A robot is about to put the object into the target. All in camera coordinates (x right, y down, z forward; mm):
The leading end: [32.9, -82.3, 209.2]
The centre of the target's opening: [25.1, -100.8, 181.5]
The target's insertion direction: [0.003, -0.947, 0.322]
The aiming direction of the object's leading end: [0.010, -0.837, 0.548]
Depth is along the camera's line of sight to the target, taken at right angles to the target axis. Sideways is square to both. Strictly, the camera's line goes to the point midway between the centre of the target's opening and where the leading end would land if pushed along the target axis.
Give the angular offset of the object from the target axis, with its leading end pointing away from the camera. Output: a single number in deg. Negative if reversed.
14

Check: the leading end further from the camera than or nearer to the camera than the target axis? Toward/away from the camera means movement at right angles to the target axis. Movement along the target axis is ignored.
Further

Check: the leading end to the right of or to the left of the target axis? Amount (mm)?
Right, 1.9 mm

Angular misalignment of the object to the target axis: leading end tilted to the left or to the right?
Left
